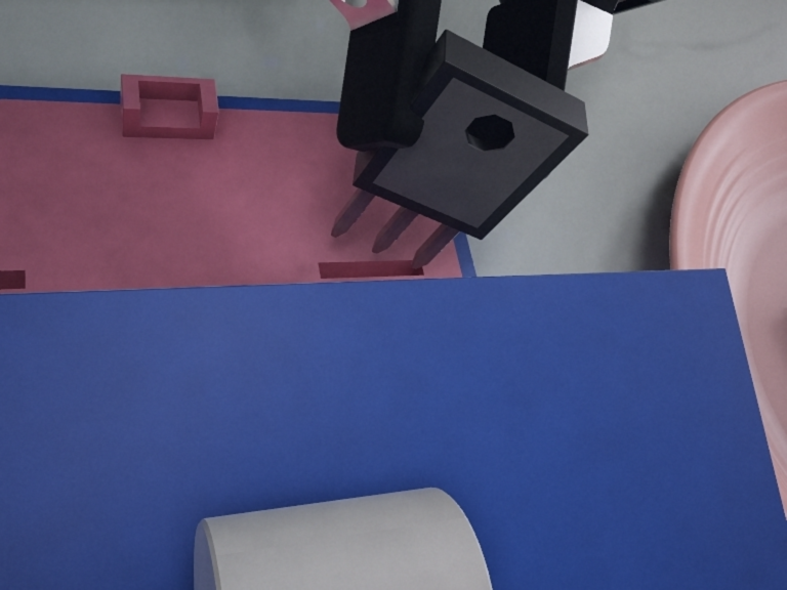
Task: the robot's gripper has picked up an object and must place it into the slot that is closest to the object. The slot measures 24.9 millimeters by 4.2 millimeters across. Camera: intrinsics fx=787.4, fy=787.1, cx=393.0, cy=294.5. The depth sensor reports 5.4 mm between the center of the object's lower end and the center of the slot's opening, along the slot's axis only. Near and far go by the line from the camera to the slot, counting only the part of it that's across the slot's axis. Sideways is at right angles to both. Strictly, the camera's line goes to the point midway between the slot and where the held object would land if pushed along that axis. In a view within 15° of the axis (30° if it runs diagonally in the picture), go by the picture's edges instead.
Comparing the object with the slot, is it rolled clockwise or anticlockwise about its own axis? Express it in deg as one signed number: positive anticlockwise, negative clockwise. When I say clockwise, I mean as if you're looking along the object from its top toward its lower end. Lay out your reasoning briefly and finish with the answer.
Across its lower end, its midline runs from (330, 233) to (416, 268)
Matched to the slot, that would run from (330, 246) to (415, 255)
So it's rolled about 18° clockwise
So: -18

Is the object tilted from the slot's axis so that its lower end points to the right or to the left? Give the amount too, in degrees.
7° left

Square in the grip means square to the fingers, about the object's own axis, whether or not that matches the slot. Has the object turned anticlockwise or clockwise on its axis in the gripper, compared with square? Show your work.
Across its lower end, its midline runs from (330, 233) to (416, 268)
Square in the fingers, that would run from (330, 245) to (415, 257)
So it's rolled about 16° clockwise
So: Clockwise

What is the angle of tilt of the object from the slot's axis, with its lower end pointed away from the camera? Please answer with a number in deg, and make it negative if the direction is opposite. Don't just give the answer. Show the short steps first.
If it were straight, the object would be seen about 34° from end-on
It's seen about 45° from end-on
Its top leans 45 - 34 = 11° further from the camera, so its lower end points nearer to the camera
So: -11
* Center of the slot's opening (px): (372, 269)
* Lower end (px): (374, 251)
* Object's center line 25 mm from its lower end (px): (432, 183)
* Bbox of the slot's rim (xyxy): [317, 259, 424, 279]
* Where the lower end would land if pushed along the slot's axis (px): (367, 262)
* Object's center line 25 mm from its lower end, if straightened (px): (410, 189)
